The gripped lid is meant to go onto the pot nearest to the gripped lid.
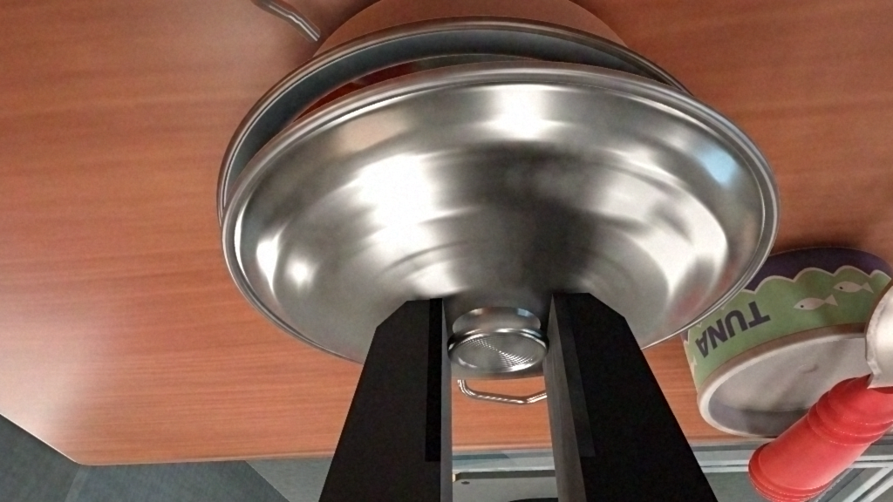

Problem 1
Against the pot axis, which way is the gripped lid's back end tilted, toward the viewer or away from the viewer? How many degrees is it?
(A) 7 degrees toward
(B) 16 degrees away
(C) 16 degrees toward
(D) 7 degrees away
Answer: D

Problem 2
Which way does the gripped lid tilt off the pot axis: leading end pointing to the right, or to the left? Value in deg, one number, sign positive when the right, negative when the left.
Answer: -1

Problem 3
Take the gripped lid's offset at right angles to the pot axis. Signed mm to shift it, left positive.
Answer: 3.9 mm

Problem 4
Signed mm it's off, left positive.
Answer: -3.9 mm

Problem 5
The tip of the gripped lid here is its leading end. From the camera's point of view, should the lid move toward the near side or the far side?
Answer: Toward the far side.

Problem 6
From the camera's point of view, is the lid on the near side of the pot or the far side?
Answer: The near side.

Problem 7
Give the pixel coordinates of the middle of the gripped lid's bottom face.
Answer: (492, 268)

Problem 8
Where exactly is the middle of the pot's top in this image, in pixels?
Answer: (471, 255)

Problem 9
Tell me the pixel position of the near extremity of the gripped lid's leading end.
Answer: (493, 53)

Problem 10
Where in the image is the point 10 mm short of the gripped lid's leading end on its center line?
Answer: (495, 316)

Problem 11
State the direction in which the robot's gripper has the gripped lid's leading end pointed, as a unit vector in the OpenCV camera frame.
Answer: [-0.01, -0.83, 0.56]

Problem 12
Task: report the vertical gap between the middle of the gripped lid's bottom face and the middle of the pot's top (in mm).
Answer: 7.8 mm

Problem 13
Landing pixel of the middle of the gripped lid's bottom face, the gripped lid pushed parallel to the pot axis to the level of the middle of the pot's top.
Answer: (491, 236)
